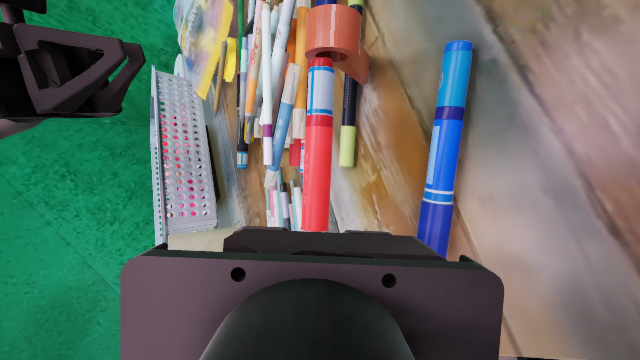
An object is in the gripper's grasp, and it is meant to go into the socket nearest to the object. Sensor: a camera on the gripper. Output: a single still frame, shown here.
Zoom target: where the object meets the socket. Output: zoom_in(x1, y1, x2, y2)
zoom_in(270, 20, 400, 150)
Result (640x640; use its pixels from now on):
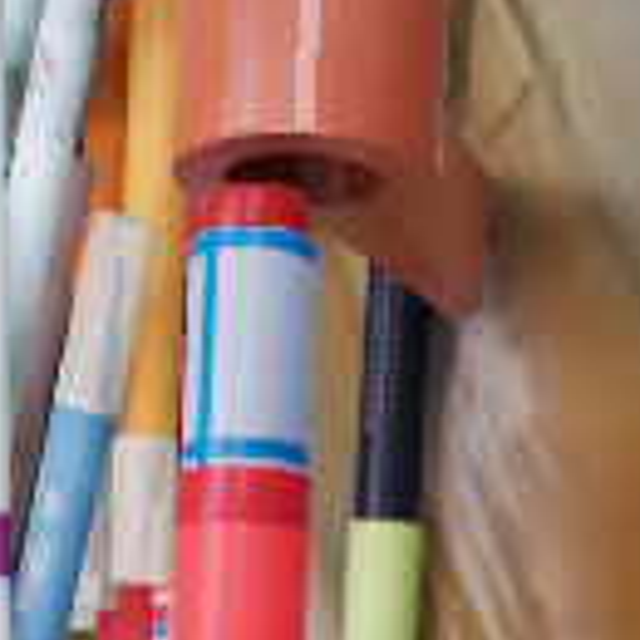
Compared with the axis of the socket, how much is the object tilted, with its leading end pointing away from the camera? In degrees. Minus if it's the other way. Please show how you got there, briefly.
If it were straight, the object would be seen about 73° from end-on
It's seen about 69° from end-on
Its rear end leans 73 - 69 = 4° towards the camera, so its leading end points away from the camera
So: +4
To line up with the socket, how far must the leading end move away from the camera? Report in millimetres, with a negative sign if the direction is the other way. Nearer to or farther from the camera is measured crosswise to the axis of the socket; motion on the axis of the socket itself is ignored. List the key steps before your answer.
Leading end at x=256, y=201, socket at x=303, y=181
Gap along the axis ≈ 4.3 mm
Pushed straight in, it lands at x=258, y=163
Its miss has a component of 15.8 px towards the camera
Scale that way ≈ 2.79 px/mm
Offset = 15.8 / 2.79 = 5.7 mm
So: +5.7
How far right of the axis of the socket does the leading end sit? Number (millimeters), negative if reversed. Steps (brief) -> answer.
Leading end at x=256, y=201, socket at x=303, y=181
Gap along the axis ≈ 4.3 mm
Pushed straight in, it lands at x=258, y=163
Its miss has a component of 45.9 px left
Scale that way ≈ 8.19 px/mm
Offset = 45.9 / 8.19 = 5.6 mm
So: -5.6
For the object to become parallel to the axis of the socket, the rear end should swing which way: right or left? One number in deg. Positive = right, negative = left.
0
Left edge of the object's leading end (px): x=198, y=198
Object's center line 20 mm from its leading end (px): x=249, y=369
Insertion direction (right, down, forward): [0.05, -0.99, -0.11]
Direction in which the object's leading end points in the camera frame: [0.04, -1.00, -0.04]
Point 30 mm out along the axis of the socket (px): x=290, y=428
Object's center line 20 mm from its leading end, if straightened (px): x=248, y=371
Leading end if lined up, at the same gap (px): x=301, y=218
